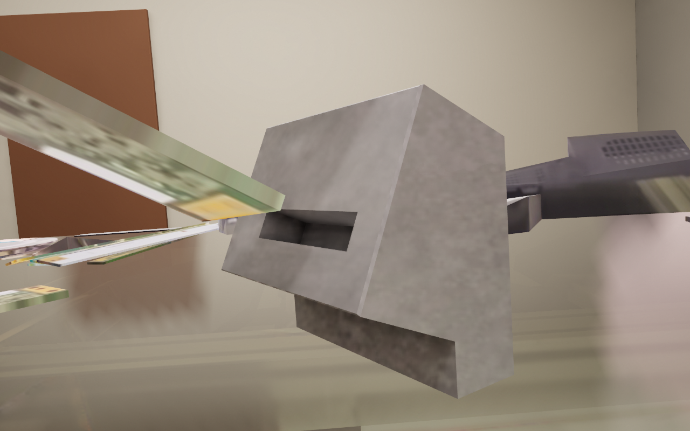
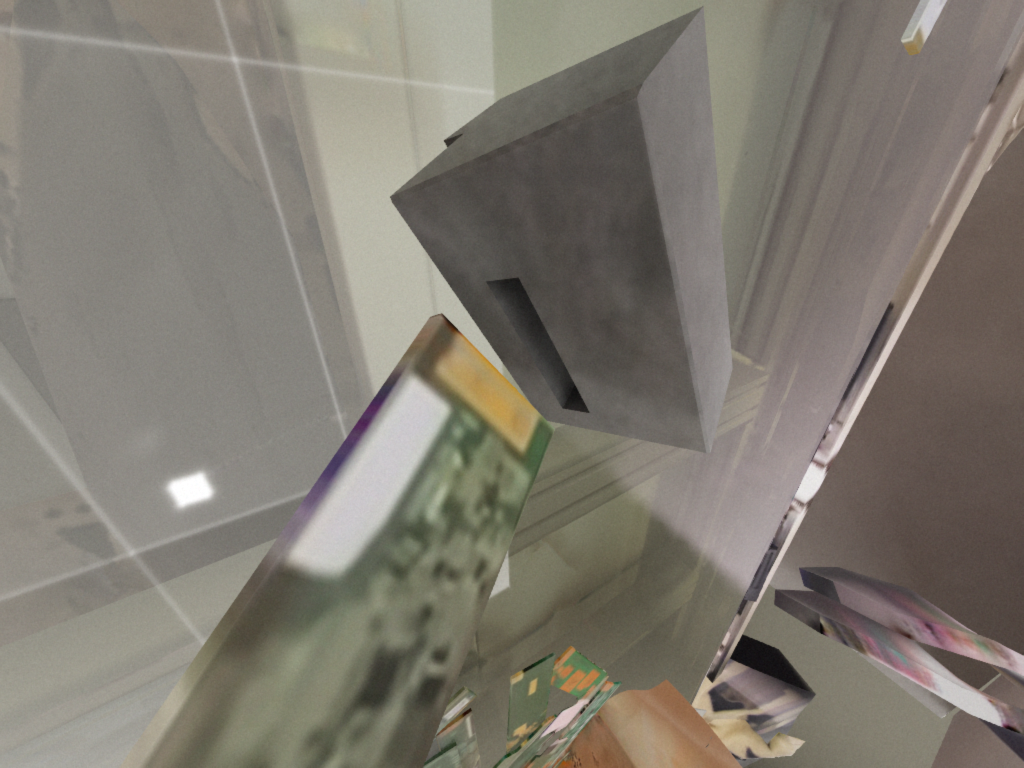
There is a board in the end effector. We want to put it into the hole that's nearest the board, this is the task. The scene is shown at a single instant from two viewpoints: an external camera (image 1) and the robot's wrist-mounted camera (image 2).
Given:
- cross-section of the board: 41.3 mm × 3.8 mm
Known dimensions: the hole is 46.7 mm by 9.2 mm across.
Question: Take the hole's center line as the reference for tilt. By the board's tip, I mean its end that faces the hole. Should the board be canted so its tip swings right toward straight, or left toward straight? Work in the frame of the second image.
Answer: Right

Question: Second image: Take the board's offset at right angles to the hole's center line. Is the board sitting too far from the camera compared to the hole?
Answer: No

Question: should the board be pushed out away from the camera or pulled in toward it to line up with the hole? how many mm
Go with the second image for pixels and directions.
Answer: pushed out away from the camera, 5.0 mm

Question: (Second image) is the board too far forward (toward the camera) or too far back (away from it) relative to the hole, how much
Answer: too far forward, 5.0 mm

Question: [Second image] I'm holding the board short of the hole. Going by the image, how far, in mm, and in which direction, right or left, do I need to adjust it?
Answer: 5.8 mm, right

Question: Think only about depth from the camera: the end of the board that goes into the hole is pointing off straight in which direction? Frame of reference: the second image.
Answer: Away from the camera

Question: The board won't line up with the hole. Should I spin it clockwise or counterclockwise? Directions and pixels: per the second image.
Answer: Spin it 7° clockwise.

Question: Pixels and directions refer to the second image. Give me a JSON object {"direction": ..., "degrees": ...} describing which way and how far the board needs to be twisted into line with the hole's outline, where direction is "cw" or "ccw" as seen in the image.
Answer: {"direction": "cw", "degrees": 7}

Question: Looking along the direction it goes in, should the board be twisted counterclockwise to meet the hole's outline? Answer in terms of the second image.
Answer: No.
